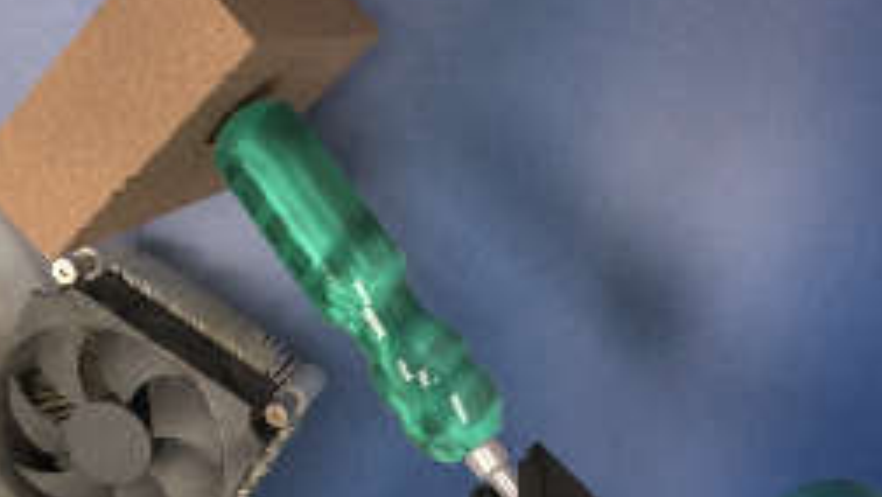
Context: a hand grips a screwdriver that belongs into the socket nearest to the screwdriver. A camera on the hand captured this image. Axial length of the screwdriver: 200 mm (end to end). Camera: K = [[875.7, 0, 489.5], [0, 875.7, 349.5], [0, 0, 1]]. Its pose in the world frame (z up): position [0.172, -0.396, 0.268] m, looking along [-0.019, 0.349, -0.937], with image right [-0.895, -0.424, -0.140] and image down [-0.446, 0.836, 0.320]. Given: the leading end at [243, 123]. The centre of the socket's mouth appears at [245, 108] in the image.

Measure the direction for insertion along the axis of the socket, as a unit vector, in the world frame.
[0.91, -0.41, 0.00]
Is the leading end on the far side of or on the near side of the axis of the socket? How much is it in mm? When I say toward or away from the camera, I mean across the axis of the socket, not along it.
Unclear from this view: probably between 12.0 mm to the near side and 4.0 mm to the far side. A closer look or another angle would help.
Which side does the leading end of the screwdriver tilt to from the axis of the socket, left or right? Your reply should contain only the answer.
Right
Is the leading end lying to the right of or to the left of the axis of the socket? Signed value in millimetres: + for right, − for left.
-2.6
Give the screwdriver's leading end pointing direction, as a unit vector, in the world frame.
[0.89, -0.38, -0.25]
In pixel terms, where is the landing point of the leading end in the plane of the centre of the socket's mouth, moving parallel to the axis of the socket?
[238, 117]
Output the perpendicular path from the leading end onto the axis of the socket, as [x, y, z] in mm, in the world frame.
[-1.3, -2.8, 0.7]
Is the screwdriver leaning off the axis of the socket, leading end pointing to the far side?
Yes
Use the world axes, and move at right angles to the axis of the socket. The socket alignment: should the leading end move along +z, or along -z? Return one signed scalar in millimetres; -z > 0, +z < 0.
-0.7
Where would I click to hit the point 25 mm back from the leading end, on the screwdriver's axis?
[303, 202]
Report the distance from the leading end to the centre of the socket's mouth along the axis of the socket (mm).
1.9
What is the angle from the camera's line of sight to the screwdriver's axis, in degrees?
65
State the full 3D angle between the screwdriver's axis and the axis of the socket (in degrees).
14
